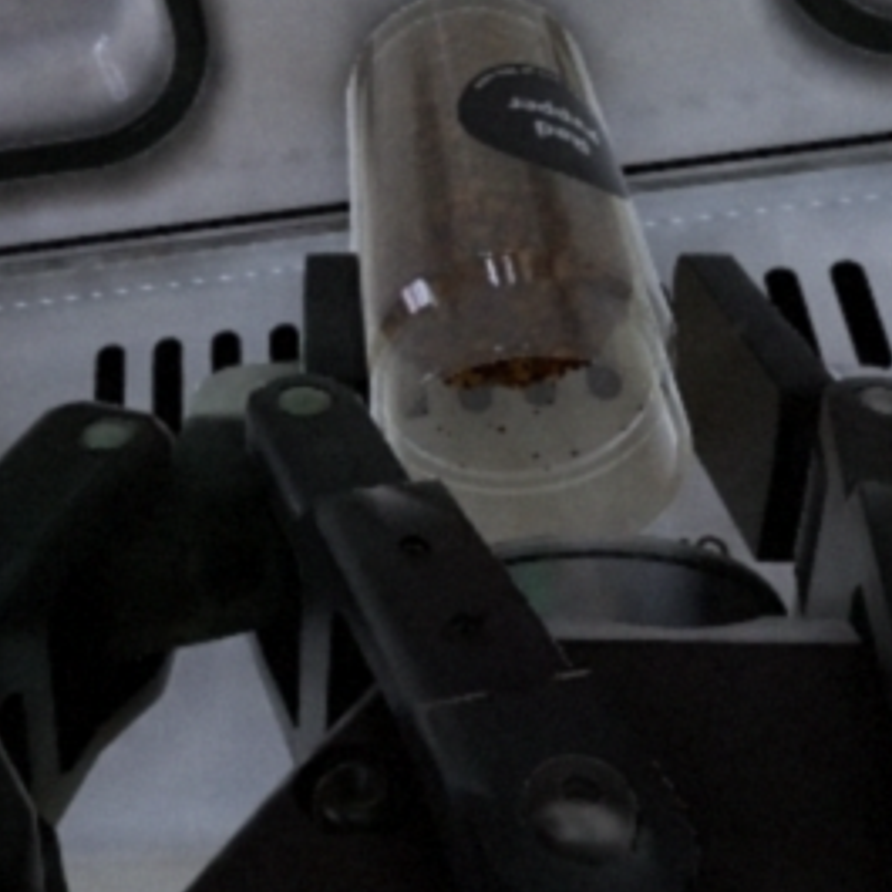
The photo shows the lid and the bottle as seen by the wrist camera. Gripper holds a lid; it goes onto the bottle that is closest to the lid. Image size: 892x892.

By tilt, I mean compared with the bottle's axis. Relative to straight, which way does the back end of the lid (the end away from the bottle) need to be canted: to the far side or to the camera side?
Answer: Camera side
